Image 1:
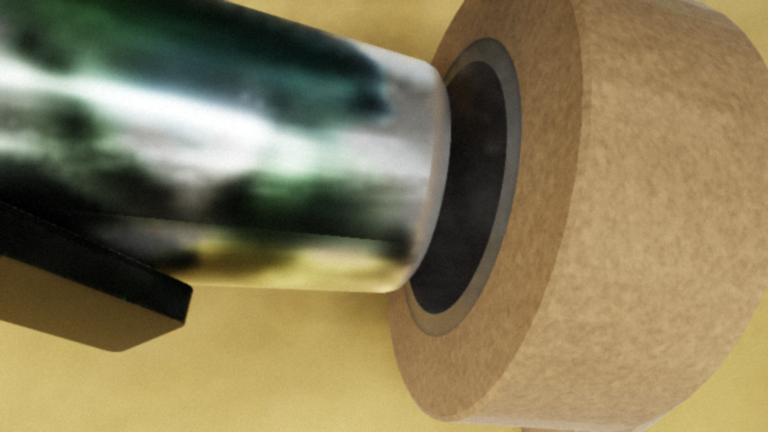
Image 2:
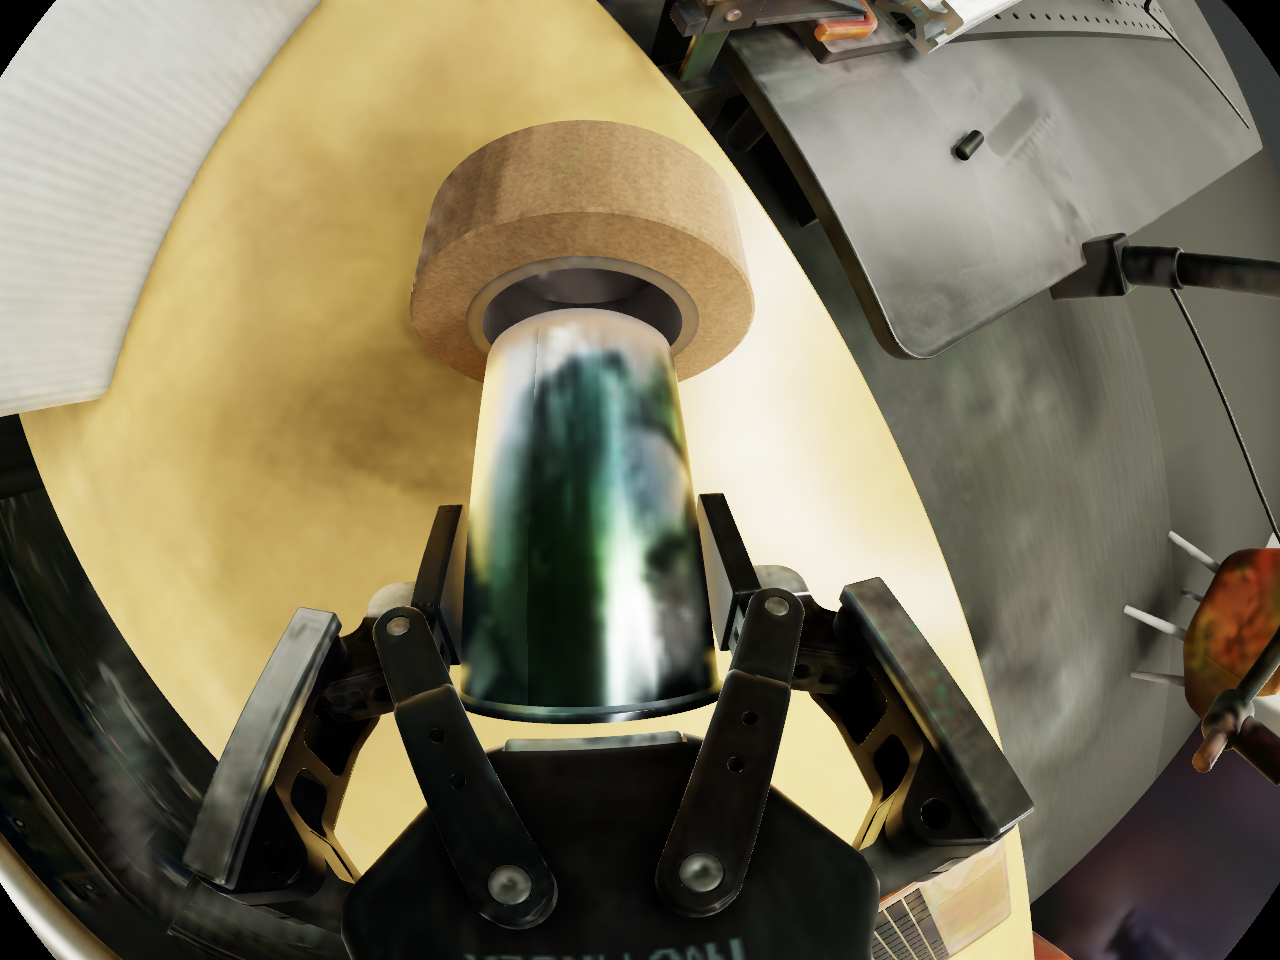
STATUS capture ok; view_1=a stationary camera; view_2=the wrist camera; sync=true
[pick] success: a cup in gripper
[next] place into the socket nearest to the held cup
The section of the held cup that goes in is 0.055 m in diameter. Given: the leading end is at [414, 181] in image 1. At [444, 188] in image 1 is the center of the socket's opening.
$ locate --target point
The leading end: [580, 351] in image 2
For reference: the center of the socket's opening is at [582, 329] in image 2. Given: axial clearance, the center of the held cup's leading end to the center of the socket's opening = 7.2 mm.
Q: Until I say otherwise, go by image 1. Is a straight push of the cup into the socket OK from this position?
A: Yes. It's lined up and straight, so push it straight in.
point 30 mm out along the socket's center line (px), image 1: [315, 164]
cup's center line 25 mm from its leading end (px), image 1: [304, 162]
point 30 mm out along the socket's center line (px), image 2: [582, 426]
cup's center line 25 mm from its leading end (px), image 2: [581, 435]
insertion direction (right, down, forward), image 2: [-0.04, -0.96, 0.26]
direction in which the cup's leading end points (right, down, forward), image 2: [-0.05, -0.97, 0.25]
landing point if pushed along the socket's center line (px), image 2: [580, 329]
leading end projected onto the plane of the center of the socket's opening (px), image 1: [444, 186]
